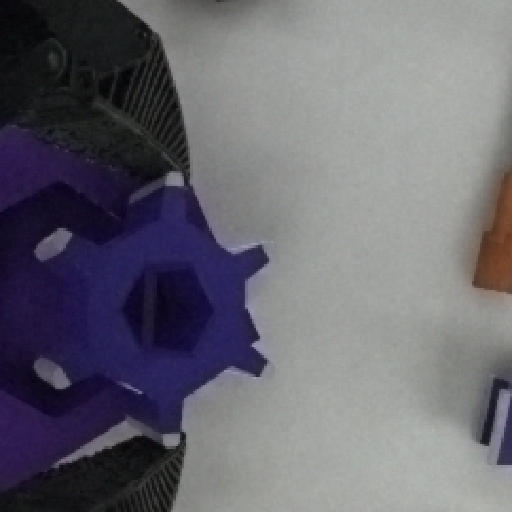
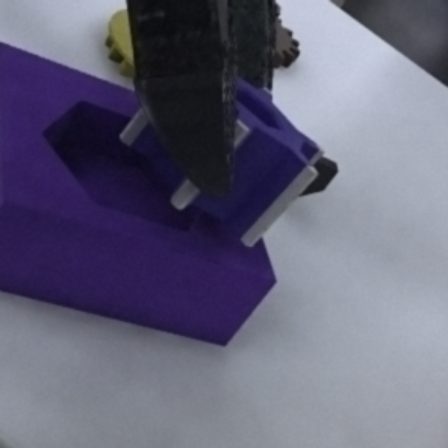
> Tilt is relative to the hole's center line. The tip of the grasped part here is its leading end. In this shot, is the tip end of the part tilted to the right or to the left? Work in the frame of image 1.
It's tilted to the left.
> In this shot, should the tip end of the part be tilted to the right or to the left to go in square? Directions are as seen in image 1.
It should be tilted to the right.
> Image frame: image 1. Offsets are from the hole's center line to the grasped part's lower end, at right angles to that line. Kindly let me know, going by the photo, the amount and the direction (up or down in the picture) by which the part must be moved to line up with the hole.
Up, 4 mm
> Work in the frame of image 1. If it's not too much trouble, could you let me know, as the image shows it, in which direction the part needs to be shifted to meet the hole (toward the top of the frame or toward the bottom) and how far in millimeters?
Toward the top of the frame, 4 mm
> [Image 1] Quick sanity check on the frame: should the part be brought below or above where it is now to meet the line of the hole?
Above
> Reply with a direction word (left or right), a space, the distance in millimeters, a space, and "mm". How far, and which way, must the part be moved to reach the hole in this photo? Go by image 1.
left 24 mm
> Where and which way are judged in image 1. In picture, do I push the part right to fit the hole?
No
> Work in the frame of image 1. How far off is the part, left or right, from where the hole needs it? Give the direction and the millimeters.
24 mm right
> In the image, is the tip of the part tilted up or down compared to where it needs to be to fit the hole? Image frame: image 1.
down
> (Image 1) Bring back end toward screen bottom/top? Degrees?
Toward screen bottom, 9°
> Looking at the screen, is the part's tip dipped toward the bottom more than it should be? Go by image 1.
Yes
